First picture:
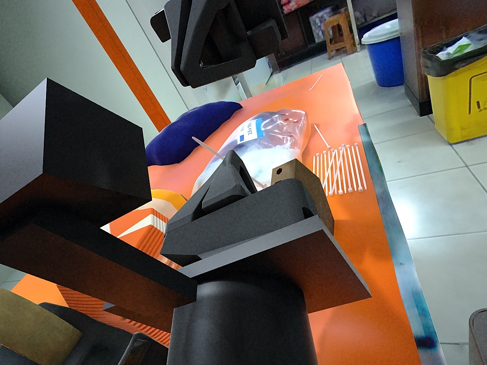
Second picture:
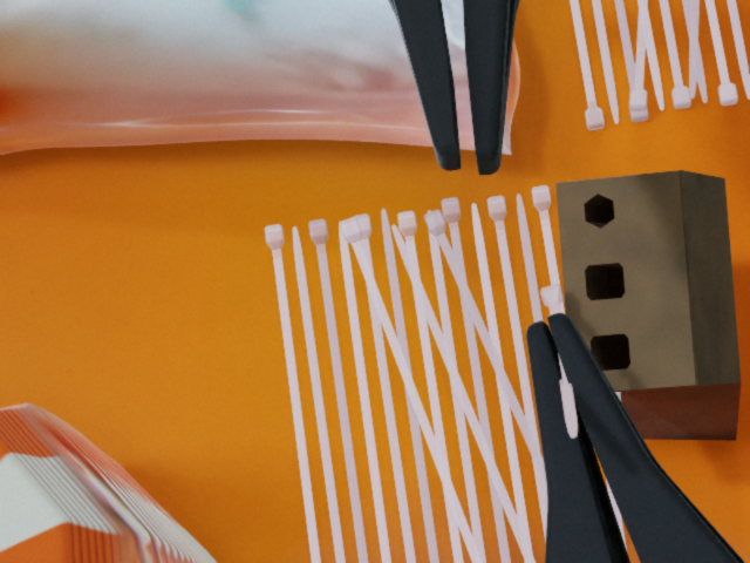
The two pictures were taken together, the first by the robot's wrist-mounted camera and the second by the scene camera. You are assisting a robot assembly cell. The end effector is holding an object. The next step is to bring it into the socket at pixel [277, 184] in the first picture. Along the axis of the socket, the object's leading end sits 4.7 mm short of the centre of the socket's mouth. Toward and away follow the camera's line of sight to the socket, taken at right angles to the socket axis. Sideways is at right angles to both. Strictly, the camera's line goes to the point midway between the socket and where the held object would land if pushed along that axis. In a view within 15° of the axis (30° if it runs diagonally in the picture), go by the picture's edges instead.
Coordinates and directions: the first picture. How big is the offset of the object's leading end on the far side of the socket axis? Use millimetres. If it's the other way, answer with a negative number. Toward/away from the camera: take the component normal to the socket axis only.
6.2

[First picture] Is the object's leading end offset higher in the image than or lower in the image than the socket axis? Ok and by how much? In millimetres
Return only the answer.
7.8 mm lower

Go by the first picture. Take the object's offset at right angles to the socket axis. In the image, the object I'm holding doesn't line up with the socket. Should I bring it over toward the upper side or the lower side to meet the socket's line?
upper

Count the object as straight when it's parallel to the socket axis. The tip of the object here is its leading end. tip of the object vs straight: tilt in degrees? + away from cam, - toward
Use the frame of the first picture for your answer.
+24°

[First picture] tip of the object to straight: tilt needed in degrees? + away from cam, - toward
-24°

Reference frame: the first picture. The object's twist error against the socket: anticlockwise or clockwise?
The twist error is anticlockwise.

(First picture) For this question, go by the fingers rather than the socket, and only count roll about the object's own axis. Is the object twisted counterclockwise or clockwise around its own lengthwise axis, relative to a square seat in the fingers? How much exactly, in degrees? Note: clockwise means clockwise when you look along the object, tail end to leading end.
4 degrees clockwise
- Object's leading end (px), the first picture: x=265, y=186
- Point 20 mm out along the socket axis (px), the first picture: x=261, y=172
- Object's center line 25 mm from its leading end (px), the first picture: x=252, y=177
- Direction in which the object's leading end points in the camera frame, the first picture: [0.48, 0.31, 0.82]
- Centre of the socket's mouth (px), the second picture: x=604, y=281
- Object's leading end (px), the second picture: x=551, y=292
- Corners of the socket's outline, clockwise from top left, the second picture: x=584, y=265, x=622, y=262, x=625, y=297, x=587, y=300
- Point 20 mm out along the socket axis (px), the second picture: x=575, y=280
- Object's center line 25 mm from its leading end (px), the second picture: x=555, y=323
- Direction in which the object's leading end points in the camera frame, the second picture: [0.02, -0.24, 0.97]
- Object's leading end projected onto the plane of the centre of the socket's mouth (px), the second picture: x=558, y=292
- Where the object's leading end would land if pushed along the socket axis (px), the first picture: x=269, y=189

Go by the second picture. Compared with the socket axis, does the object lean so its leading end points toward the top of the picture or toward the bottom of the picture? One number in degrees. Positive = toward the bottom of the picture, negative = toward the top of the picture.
-14

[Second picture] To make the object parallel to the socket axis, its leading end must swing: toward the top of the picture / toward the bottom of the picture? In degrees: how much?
14 degrees down
